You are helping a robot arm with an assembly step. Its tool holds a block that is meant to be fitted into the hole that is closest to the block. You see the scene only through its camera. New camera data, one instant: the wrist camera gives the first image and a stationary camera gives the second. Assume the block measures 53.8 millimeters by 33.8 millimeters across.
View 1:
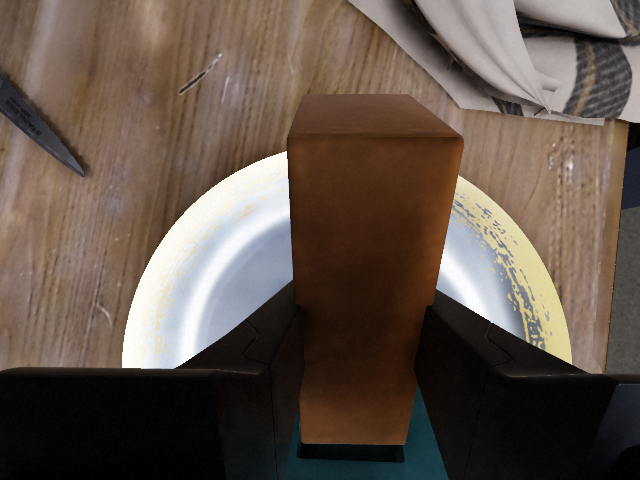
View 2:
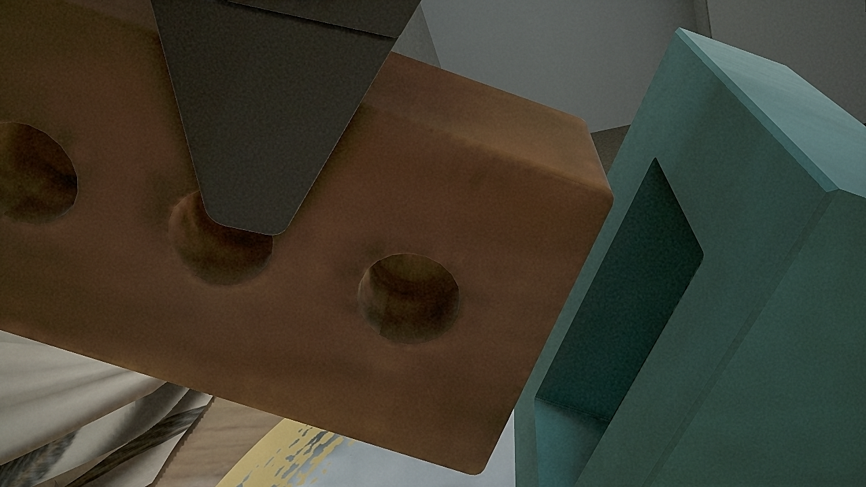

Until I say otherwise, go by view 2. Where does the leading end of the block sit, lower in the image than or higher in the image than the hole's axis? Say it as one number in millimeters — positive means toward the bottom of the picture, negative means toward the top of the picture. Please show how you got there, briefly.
Leading end at [537, 295], hole at [600, 343]
Gap along the axis ≈ 13.7 mm
Pushed straight in, it lands at [613, 320]
Its miss has a component of 25.9 px toward the top of the picture
Scale that way ≈ 5.86 px/mm
Offset = 25.9 / 5.86 = 4.4 mm
Answer: -4.4
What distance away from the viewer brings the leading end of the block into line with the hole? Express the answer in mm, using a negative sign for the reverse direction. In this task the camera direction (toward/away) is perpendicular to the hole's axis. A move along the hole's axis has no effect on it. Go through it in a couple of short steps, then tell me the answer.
View 2: leading end at [537, 295], hole at [600, 343]
View 1: leading end at [349, 377], hole at [348, 389]
Let g be the gap along the axis, d the offset away from view 2's camera, and s the offset downward in view 2
s ≈ -4.4 mm
In view 2 it looks 12.1 mm out along the axis: 0.95 g + 0.31 d + 0.01 s = 12.1
In view 1 it looks 0.0 mm across the axis (right is positive): 0.83 d - 0.56 s = 0.0
Solving: g = 13.8 mm, d = -3.0 mm
Answer: 3.0
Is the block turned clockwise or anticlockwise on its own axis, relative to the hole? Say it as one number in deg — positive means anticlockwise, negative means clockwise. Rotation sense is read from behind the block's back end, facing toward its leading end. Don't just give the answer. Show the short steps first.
Across its leading end, its midline runs from [481, 414] to [603, 153]
Matched to the hole, that would run from [481, 412] to [603, 154]
So it's rolled about 1° anticlockwise
Answer: 1
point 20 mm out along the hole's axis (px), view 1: [350, 355]
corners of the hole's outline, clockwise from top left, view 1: [307, 337], [385, 340], [405, 462], [296, 458]
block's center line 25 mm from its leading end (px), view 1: [351, 330]
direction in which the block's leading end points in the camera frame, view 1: [0.00, 0.86, 0.50]
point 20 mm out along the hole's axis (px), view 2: [491, 308]
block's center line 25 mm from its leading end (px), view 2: [395, 248]
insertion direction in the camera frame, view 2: [0.95, 0.31, 0.07]
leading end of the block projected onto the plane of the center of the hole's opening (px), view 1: [347, 400]
